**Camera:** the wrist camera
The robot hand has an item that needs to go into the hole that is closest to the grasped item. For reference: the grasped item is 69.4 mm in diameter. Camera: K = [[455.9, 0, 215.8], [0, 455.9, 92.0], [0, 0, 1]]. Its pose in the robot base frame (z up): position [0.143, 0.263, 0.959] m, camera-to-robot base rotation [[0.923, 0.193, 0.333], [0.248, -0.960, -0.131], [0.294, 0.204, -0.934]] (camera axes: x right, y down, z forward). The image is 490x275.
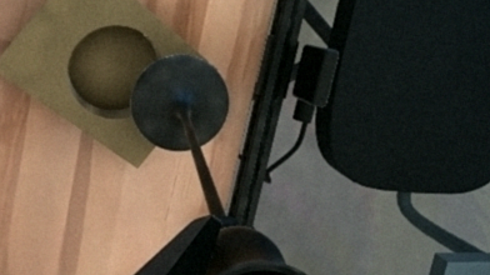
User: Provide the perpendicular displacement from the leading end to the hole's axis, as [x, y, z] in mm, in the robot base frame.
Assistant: [-43.3, 7.0, 0.0]

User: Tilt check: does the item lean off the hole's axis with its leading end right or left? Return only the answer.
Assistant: right

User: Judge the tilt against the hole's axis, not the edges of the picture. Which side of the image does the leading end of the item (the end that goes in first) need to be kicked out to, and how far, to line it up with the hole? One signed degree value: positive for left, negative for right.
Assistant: 9°

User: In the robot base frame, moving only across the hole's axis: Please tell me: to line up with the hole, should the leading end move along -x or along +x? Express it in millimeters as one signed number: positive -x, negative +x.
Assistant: 43

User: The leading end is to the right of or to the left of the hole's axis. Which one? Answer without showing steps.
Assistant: right

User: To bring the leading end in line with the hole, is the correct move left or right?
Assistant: left

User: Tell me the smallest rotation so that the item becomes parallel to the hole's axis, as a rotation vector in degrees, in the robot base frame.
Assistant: [-1, 9, 0]

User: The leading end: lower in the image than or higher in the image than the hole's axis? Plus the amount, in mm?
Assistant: lower, 18 mm

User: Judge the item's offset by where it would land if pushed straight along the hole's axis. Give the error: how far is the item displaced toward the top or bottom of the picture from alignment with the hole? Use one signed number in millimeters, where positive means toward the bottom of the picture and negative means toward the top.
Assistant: +18 mm

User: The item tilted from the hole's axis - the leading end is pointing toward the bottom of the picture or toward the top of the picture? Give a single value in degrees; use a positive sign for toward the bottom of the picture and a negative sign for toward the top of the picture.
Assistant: 1

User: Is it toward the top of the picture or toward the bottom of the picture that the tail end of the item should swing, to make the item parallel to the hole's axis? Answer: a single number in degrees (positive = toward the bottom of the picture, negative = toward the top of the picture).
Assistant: 1

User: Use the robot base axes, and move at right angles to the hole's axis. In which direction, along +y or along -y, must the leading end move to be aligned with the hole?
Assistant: +y

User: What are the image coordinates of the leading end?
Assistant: (180, 103)

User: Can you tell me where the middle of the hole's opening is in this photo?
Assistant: (117, 73)

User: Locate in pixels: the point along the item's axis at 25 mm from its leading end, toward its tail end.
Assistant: (183, 111)

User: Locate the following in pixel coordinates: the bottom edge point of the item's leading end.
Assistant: (181, 150)

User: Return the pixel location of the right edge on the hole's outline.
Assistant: (164, 70)

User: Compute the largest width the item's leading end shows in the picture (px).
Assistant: 98 px

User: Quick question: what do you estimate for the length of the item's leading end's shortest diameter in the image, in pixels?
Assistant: 95 px

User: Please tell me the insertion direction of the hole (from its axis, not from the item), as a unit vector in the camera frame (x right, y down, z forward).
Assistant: [-0.29, -0.20, 0.93]

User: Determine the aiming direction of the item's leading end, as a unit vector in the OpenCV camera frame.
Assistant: [-0.15, -0.19, 0.97]

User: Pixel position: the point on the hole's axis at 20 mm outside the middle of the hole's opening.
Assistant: (119, 77)

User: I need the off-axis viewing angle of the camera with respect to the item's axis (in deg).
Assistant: 13°

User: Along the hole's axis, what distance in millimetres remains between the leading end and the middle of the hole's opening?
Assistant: Hard to tell when looking along the axis: probably 28 to 63 mm. A side view would settle it.

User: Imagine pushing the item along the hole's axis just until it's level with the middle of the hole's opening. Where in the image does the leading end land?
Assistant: (170, 93)

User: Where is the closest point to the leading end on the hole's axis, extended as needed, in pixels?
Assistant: (121, 81)
